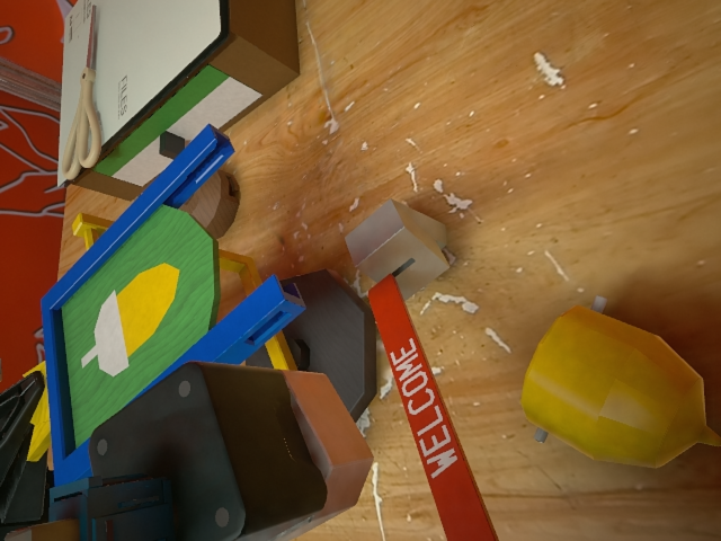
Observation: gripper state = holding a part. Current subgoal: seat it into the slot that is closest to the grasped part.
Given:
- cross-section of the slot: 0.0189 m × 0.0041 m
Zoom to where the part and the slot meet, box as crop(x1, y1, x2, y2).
crop(290, 240, 440, 390)
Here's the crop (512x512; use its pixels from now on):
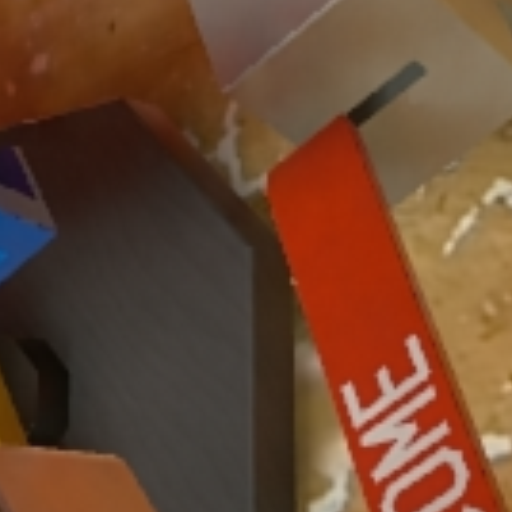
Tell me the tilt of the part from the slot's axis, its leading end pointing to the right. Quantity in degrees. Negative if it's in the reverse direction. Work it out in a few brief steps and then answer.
Leading end at (306, 144)
50 mm back along its center line: (393, 389)
If it were straight, that would be at (400, 386)
The difference has a component of 8.0 px to the left
At about 7.19 px/mm, that's 8.0 / 7.19 = 1.1 mm
Its back end leans asin(1.1 / 50) = 1° that way, so its leading end points to the right
So: 1
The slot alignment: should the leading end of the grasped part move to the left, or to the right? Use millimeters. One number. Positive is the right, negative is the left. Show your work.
Leading end at (306, 144), slot at (376, 101)
Gap along the axis ≈ 3.1 mm
Pushed straight in, it lands at (300, 131)
Its miss has a component of 81.4 px to the left
Scale that way ≈ 6.22 px/mm
Offset = 81.4 / 6.22 = 13.1 mm
So: 13.1
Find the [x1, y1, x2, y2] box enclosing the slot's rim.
[324, 59, 429, 142]
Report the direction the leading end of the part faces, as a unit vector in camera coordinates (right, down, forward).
[-0.22, -0.66, 0.72]
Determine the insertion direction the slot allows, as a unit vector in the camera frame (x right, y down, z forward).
[-0.24, -0.65, 0.72]
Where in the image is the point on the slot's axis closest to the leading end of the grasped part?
(382, 114)
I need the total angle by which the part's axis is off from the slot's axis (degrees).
1
